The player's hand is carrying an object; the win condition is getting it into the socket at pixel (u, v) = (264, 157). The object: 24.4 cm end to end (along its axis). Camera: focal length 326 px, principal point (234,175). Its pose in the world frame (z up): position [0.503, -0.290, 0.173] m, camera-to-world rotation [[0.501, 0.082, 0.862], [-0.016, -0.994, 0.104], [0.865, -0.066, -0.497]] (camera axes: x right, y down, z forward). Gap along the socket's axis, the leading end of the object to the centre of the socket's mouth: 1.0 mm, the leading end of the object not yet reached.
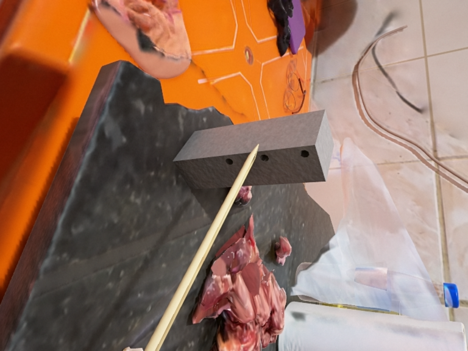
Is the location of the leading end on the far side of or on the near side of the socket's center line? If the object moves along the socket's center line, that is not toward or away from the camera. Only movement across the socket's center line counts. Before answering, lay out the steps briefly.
Leading end at (258,144), socket at (264,157)
Gap along the axis ≈ 1.0 mm
Pushed straight in, it lands at (258,143)
Its miss has a component of 10.8 px to the near side
Scale that way ≈ 1.09 px/mm
Offset = 10.8 / 1.09 = 9.9 mm
Final answer: near side

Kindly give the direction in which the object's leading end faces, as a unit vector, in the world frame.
[0.74, 0.67, -0.04]

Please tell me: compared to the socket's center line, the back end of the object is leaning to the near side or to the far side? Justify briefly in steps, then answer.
If it were straight, the object would be seen about 41° from end-on
It's seen about 36° from end-on
Its back end leans 41 - 36 = 5° to the near side, so its leading end points to the far side
Final answer: near side

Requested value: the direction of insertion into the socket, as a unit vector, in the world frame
[0.70, 0.72, 0.00]
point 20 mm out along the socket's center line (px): (256,176)
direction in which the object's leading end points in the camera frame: [0.33, -0.60, 0.73]
